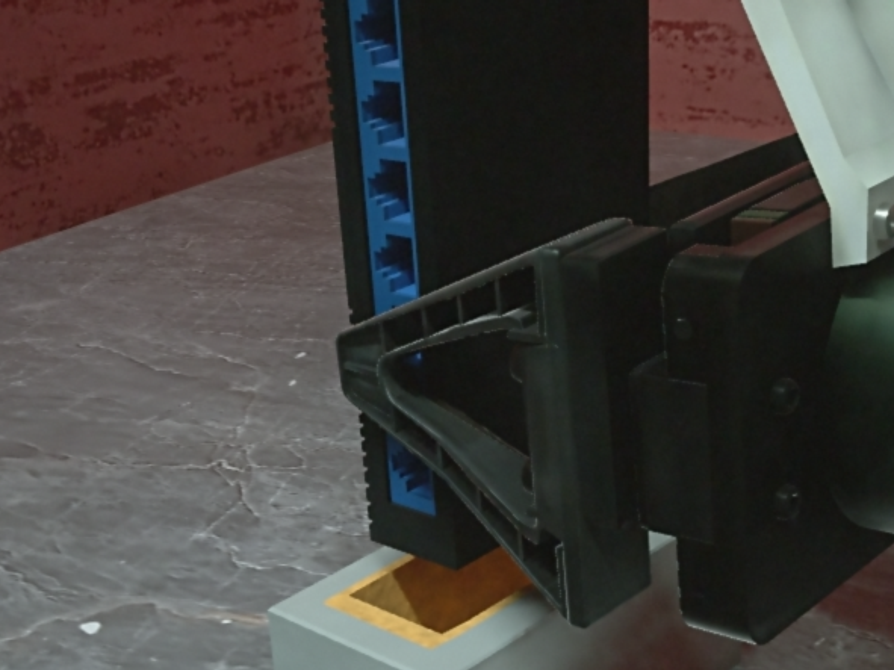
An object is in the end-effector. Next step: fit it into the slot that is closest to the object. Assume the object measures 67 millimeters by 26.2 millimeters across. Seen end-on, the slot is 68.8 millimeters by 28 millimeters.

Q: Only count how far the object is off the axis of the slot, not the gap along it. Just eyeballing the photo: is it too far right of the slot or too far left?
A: It's too far right.

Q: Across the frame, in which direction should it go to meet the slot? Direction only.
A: left

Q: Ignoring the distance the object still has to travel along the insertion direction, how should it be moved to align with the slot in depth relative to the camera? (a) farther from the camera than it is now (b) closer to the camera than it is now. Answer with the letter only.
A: b

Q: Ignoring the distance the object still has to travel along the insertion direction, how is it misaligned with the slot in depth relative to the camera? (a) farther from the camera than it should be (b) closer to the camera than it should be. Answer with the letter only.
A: a

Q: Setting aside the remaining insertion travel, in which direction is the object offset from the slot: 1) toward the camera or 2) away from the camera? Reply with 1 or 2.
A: 2
